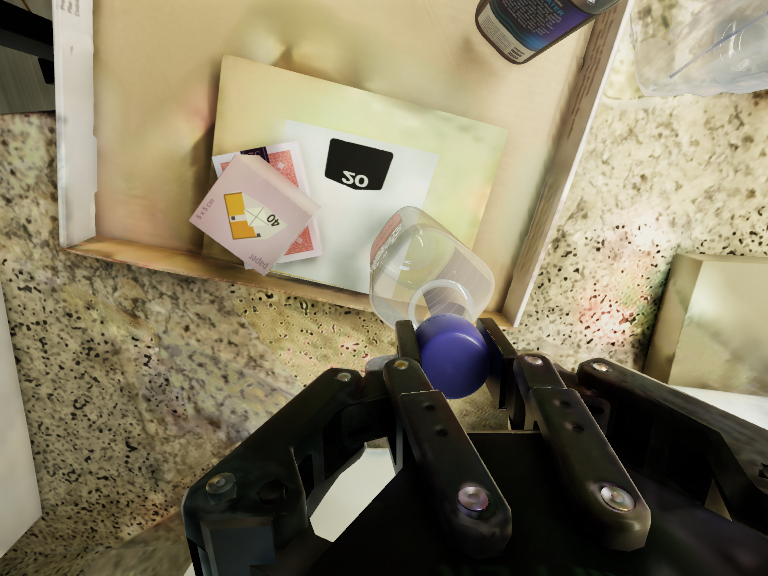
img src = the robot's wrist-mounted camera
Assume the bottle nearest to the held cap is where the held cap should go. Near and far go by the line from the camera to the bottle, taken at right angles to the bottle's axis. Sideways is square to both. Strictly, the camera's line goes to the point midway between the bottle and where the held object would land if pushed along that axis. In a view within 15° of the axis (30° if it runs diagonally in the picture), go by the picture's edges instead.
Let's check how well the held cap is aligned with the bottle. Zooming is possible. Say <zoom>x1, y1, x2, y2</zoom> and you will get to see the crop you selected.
<zoom>390, 280, 500, 390</zoom>
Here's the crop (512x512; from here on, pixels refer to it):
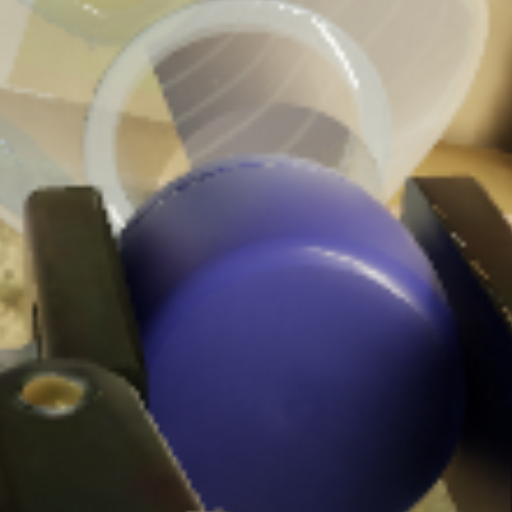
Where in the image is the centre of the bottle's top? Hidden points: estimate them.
[269, 214]
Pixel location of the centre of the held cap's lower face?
[253, 299]
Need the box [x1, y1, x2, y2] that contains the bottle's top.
[153, 105, 385, 319]
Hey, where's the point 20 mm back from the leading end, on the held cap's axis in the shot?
[293, 399]
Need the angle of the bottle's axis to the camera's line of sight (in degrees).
26°
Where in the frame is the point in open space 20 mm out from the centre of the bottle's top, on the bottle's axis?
[311, 306]
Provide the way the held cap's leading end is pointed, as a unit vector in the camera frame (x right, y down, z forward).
[-0.01, -0.27, 0.96]
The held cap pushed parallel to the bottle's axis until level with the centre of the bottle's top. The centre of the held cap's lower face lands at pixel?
[233, 248]
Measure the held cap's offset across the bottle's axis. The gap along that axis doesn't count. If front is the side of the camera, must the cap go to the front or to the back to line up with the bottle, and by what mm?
To the front, 1.9 mm.
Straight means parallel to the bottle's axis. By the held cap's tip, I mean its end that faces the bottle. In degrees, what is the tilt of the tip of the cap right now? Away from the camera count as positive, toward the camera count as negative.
+2°
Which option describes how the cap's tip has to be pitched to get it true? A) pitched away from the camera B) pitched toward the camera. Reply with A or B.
B
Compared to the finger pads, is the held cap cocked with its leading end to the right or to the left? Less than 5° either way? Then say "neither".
neither
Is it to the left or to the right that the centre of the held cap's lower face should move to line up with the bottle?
right
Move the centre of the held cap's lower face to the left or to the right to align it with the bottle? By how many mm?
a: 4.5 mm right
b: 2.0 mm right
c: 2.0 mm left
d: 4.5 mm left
a
